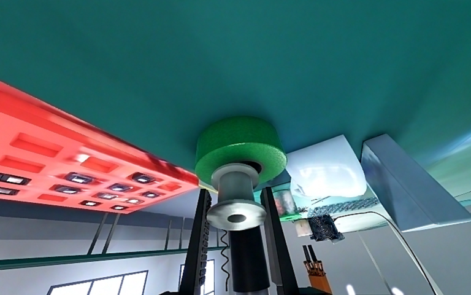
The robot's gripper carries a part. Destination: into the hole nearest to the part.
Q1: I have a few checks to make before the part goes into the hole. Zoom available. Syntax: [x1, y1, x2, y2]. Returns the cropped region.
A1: [170, 90, 320, 240]
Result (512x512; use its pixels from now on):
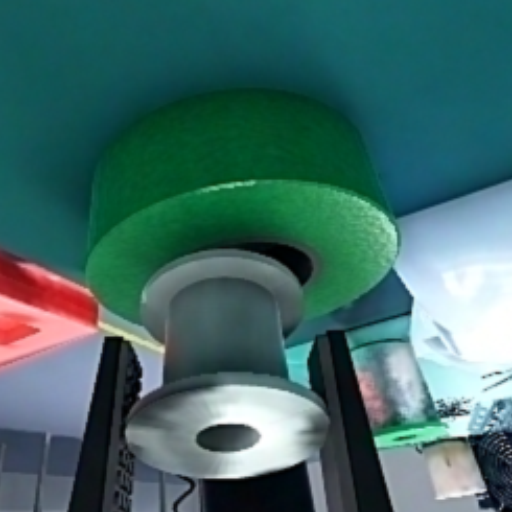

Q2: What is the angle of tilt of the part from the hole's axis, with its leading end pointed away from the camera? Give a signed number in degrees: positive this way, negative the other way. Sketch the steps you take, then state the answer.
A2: If it were straight, the part would be seen about 66° from end-on
It's seen about 53° from end-on
Its tail end leans 66 - 53 = 13° towards the camera, so its leading end points away from the camera
So: 13

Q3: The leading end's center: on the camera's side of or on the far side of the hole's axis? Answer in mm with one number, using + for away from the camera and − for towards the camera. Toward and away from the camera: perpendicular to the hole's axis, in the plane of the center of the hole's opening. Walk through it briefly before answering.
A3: Leading end at (222, 305), hole at (244, 278)
Gap along the axis ≈ 19.7 mm
Pushed straight in, it lands at (216, 250)
Its miss has a component of 31.2 px towards the camera
Scale that way ≈ 1.36 px/mm
Offset = 31.2 / 1.36 = 22.9 mm
So: -22.9

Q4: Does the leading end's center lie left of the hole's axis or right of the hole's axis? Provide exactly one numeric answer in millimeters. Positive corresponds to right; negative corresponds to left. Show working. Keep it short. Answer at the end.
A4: Leading end at (222, 305), hole at (244, 278)
Gap along the axis ≈ 19.7 mm
Pushed straight in, it lands at (216, 250)
Its miss has a component of 24.4 px left
Scale that way ≈ 2.83 px/mm
Offset = 24.4 / 2.83 = 8.6 mm
So: -8.6

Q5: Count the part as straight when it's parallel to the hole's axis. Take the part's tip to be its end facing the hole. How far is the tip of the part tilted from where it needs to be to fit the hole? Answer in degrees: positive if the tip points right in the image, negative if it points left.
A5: +2°

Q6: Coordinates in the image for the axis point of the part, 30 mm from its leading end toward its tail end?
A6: (226, 400)

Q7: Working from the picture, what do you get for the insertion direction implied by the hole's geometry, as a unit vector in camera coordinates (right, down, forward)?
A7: [-0.10, -0.79, 0.60]

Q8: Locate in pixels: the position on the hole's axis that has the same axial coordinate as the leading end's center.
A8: (252, 329)

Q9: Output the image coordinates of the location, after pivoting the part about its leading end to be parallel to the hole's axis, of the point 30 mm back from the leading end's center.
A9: (233, 409)

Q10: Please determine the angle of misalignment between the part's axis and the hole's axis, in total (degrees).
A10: 14°
